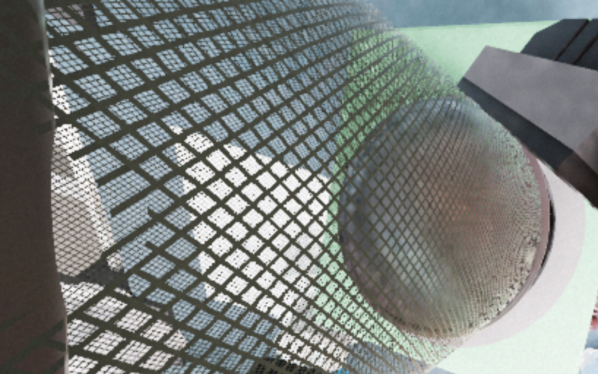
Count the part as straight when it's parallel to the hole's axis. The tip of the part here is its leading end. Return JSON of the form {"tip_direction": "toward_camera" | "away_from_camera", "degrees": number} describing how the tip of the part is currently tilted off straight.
{"tip_direction": "toward_camera", "degrees": 10}
